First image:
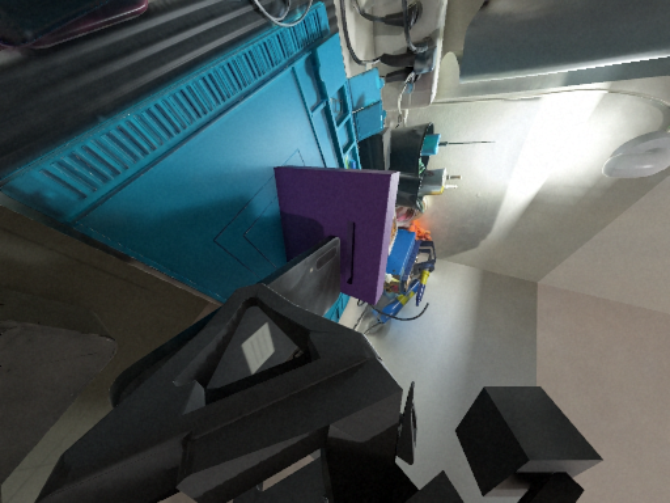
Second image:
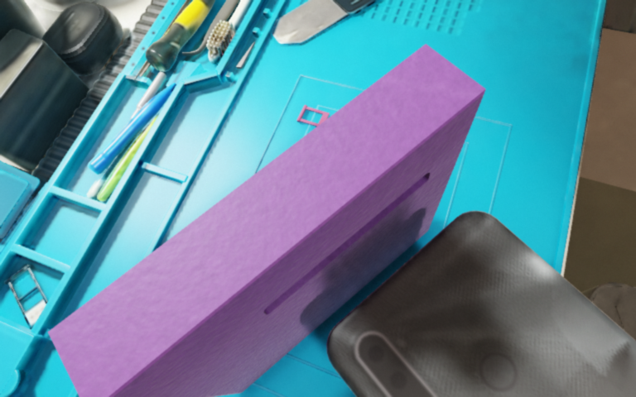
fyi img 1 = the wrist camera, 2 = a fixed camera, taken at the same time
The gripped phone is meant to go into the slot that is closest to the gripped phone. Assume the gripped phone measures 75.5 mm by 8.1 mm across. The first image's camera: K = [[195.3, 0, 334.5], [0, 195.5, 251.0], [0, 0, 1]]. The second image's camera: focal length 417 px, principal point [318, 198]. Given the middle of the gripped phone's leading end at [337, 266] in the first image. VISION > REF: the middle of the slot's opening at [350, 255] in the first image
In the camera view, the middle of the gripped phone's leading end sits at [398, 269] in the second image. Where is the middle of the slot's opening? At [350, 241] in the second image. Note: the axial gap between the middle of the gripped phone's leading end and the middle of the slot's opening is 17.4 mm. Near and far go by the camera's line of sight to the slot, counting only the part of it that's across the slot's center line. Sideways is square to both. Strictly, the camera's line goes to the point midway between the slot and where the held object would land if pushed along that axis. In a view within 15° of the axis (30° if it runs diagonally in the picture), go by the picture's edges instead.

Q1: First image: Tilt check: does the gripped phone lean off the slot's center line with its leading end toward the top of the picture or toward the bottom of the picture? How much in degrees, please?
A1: Up, 0.4 degrees
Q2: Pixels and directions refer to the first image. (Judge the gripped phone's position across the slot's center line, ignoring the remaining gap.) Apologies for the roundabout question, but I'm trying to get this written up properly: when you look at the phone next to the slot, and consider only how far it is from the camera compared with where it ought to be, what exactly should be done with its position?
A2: Move it closer to the camera
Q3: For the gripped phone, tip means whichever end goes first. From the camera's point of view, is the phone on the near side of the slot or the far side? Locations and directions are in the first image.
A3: The far side.
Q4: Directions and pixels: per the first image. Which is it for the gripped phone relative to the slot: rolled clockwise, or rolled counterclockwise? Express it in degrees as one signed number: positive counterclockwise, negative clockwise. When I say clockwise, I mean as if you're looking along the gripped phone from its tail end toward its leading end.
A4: 0.7
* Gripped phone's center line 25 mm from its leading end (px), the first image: [324, 279]
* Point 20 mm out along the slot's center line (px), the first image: [340, 263]
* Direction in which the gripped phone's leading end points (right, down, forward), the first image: [0.51, -0.41, 0.75]
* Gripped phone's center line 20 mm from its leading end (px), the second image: [440, 314]
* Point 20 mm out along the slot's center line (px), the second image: [390, 284]
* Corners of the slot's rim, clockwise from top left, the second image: [261, 311], [431, 169], [427, 180], [267, 315]
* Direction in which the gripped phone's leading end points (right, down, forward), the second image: [-0.63, -0.68, 0.37]
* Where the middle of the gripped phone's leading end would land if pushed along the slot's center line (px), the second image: [364, 234]
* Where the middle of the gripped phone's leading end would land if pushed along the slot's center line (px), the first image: [345, 259]
